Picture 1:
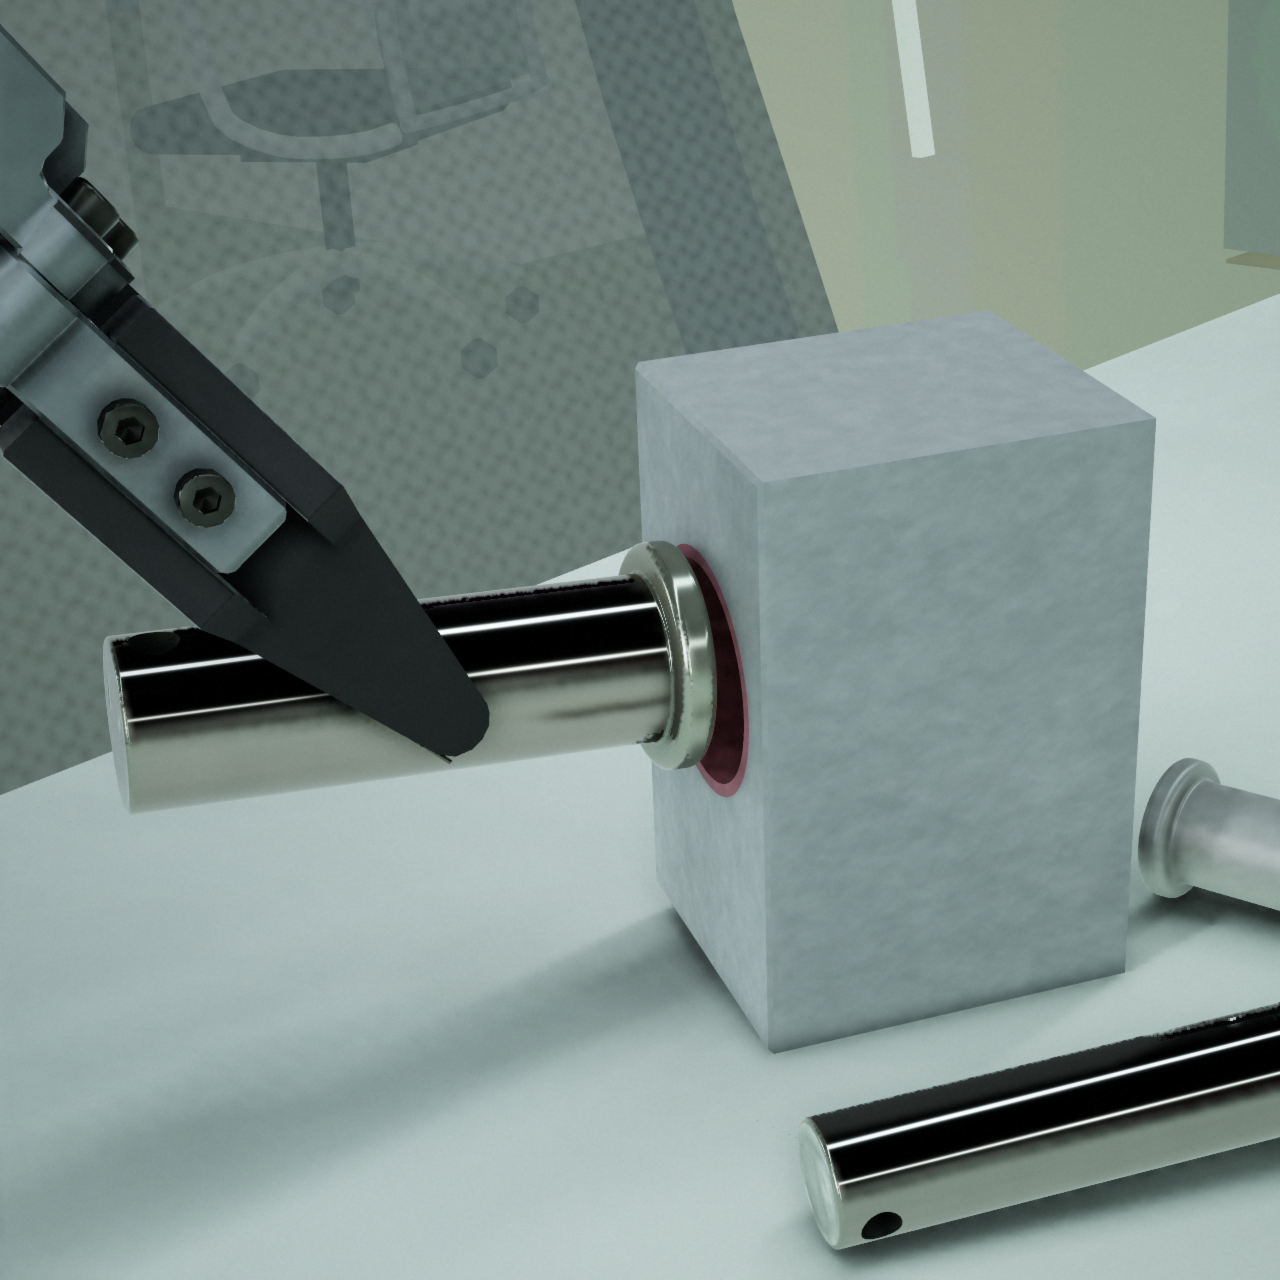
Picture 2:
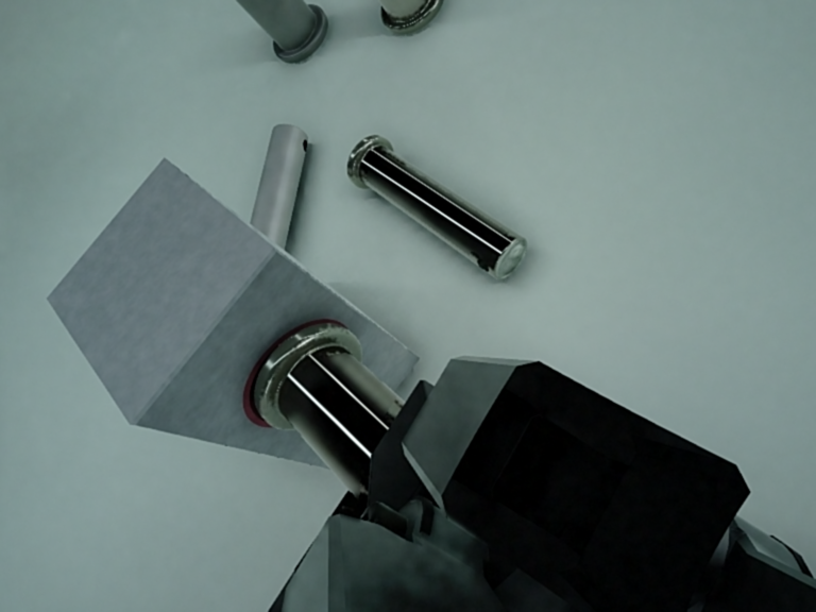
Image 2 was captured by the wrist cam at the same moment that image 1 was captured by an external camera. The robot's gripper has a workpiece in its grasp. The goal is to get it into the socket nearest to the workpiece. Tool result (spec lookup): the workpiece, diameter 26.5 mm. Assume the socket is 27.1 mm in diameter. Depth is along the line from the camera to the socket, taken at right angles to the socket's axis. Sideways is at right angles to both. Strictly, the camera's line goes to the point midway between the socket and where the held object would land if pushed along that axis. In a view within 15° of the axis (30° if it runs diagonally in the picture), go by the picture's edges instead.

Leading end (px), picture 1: [680, 653]
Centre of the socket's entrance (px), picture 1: [703, 670]
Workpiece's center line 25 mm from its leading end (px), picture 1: [472, 680]
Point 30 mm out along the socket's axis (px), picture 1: [456, 716]
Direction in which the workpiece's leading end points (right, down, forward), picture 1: [0.95, -0.12, 0.29]
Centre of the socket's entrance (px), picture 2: [301, 374]
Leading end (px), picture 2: [306, 372]
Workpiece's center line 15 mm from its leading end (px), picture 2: [345, 412]
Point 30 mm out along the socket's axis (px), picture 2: [386, 458]
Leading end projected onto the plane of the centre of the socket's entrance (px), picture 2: [297, 364]
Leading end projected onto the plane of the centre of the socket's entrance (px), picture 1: [707, 648]
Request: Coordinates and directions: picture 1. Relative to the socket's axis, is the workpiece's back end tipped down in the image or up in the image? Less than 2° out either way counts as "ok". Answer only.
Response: Up
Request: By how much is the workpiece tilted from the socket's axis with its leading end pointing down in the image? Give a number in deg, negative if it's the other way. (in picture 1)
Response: 3
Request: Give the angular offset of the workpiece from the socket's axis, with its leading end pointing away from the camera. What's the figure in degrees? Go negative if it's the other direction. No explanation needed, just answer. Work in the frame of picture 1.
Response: 1
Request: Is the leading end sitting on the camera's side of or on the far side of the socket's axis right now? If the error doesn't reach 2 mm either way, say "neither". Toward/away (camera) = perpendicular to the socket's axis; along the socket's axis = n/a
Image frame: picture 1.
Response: Camera's side
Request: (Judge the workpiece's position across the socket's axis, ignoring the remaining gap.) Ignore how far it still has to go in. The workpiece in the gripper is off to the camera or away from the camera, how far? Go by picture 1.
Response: To the camera, 3 mm.
